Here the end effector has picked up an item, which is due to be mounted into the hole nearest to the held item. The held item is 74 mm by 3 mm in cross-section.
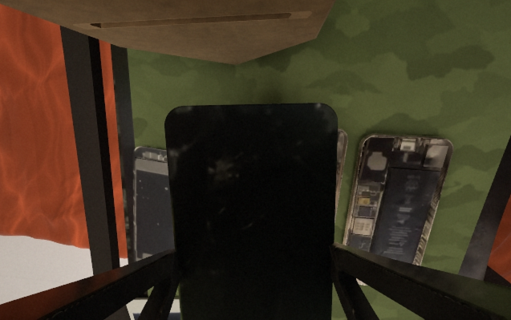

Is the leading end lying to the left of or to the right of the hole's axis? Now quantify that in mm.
right, 23.5 mm

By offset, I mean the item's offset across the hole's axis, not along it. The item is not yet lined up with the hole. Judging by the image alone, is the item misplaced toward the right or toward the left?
Toward the right

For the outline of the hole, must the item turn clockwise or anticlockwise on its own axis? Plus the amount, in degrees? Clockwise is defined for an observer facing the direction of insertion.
anticlockwise, 7°

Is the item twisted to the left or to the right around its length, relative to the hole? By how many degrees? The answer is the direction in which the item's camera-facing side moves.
right, 7°

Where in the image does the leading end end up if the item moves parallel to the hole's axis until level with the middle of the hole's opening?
[250, 25]

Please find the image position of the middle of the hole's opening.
[187, 21]

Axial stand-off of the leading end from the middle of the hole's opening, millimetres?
29.8 mm

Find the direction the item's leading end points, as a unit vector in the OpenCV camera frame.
[-0.02, -0.99, -0.15]

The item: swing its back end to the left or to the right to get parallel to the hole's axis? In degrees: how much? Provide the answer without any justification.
0°

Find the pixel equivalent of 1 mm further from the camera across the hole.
1.1

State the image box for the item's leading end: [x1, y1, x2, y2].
[172, 102, 328, 106]

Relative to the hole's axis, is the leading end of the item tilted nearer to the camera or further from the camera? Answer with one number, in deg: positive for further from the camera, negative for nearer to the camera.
6

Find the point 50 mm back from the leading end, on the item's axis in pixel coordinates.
[253, 216]

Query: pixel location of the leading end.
[250, 104]
